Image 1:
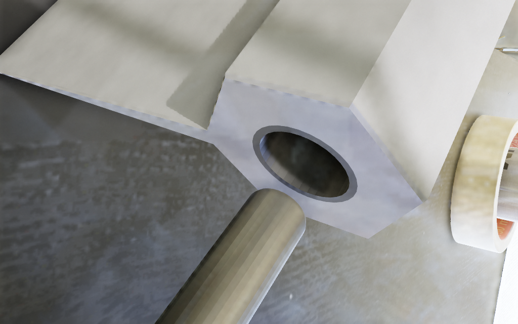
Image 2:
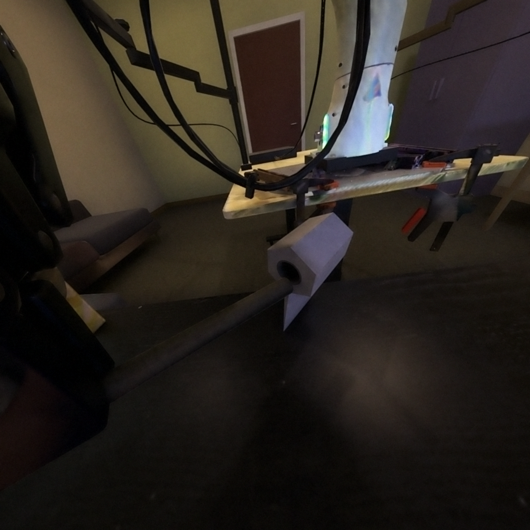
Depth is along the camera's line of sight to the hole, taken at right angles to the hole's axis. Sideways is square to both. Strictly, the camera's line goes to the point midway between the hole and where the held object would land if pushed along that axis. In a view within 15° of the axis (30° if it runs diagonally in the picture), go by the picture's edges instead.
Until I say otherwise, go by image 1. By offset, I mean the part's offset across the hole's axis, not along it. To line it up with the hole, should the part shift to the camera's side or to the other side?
the camera's side
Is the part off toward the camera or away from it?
away
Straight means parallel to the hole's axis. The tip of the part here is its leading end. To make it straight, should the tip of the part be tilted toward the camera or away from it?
The tip should be tilted 13° toward the camera.
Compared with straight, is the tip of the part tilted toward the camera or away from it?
The tip is tilted 13° away from the camera.
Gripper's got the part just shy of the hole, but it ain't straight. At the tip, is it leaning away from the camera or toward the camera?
Away
